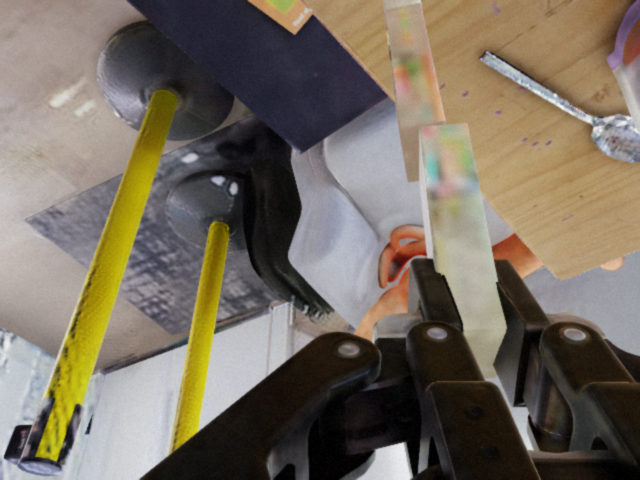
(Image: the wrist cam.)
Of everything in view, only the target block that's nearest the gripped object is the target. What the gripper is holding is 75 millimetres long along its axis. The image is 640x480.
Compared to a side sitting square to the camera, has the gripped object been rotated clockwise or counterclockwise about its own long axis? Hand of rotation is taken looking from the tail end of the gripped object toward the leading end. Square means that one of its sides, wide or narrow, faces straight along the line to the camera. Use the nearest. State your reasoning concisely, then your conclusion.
Across its leading end, its midline runs from x=419, y=155 to x=465, y=152
Square to the camera, that would run from x=419, y=157 to x=465, y=149
So it's rolled about 8° clockwise
So: clockwise
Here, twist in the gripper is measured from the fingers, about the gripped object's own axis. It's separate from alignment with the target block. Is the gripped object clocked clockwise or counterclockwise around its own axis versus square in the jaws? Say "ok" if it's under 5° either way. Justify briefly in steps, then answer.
Across its leading end, its midline runs from x=419, y=155 to x=465, y=152
Square in the fingers, that would run from x=419, y=153 to x=464, y=154
So it's rolled about 7° counterclockwise
So: counterclockwise
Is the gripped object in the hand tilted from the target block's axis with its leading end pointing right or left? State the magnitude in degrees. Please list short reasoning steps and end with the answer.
Leading end at x=442, y=153
50 mm back along its center line: x=460, y=274
If it were straight, that would be at x=464, y=273
The difference has a component of 3.4 px left
At about 3.72 px/mm, that's 3.4 / 3.72 = 0.9 mm
Its tail end leans asin(0.9 / 50) = 1° that way, so its leading end points right
So: right, 1°
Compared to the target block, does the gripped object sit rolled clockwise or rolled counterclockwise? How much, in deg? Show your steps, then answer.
Across its leading end, its midline runs from x=419, y=155 to x=465, y=152
Matched to the target block, that would run from x=419, y=157 to x=465, y=150
So it's rolled about 6° clockwise
So: clockwise, 6°
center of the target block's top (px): x=425, y=153
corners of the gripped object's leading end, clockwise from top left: x=419, y=125, x=467, y=122, x=463, y=179, x=419, y=182
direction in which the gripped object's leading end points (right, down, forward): [0.03, -0.76, 0.65]
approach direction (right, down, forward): [0.01, -0.75, 0.66]
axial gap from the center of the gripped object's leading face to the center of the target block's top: 2.1 mm
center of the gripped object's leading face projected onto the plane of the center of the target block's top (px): x=441, y=149
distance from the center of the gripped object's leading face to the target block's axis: 5.2 mm
